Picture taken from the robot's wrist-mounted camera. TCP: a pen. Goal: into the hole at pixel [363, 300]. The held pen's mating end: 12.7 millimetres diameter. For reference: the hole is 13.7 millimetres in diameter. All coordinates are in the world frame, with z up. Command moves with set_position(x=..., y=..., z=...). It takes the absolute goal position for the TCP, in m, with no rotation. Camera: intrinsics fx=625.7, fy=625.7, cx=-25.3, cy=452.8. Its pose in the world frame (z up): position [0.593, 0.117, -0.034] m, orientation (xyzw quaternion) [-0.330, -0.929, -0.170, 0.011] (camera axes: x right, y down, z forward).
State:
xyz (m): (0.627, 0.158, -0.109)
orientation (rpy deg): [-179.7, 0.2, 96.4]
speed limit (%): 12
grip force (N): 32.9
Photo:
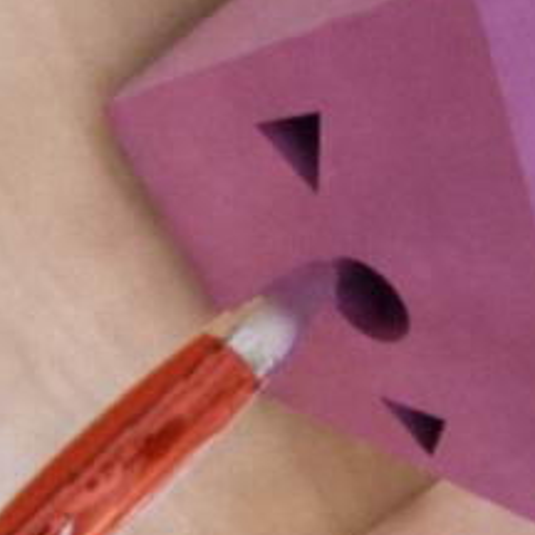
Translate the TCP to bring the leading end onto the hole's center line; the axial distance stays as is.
set_position(x=0.627, y=0.167, z=-0.114)
